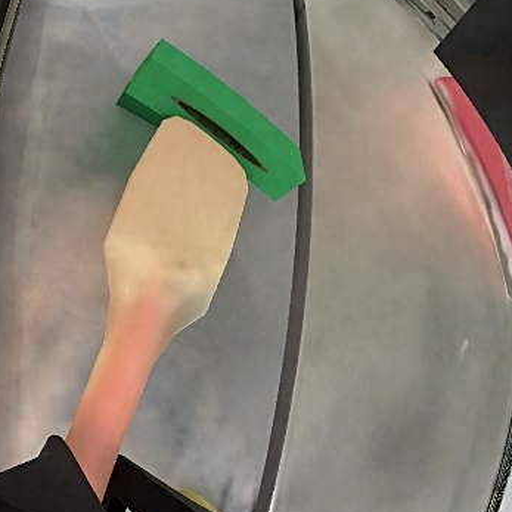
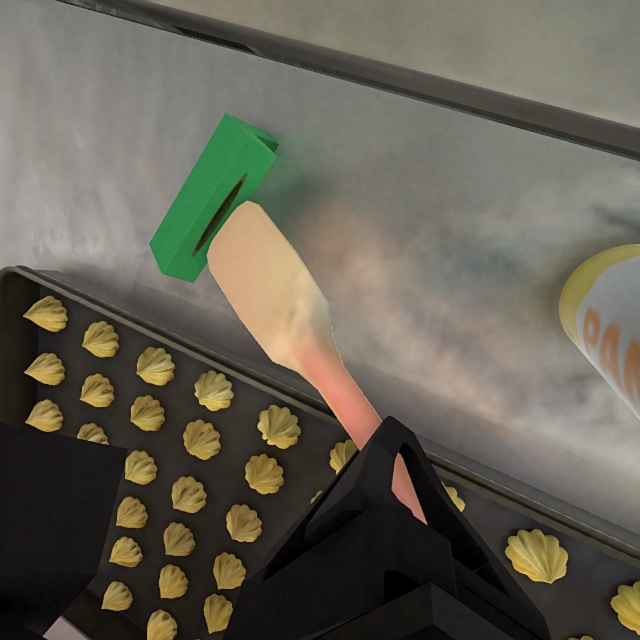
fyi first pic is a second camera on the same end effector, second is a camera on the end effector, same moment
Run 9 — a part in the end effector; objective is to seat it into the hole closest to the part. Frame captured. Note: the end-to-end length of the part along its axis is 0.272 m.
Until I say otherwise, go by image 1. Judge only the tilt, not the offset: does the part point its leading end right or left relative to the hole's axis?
right

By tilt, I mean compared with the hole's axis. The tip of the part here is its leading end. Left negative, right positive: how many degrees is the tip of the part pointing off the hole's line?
9°

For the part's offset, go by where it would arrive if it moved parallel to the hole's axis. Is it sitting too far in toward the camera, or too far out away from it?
Too far out away from it

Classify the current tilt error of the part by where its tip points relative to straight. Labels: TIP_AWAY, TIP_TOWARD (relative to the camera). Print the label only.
TIP_TOWARD

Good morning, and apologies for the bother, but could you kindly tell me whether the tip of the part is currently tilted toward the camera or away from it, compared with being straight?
Toward

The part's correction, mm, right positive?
3.6 mm

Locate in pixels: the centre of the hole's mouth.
(222, 134)

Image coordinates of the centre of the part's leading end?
(213, 140)

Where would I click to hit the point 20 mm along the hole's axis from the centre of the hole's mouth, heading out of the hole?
(220, 156)

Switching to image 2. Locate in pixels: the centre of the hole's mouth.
(218, 217)

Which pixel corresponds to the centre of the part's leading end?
(224, 225)

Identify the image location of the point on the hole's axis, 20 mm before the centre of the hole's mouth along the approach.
(230, 235)

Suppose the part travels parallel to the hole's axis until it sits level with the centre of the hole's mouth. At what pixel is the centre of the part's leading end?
(221, 221)

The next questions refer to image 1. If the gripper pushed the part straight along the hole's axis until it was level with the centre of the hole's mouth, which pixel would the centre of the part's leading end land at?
(214, 136)

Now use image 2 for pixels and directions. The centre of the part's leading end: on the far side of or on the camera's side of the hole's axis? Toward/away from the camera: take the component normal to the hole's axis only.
far side

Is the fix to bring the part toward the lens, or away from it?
Toward the lens, 4.0 mm.
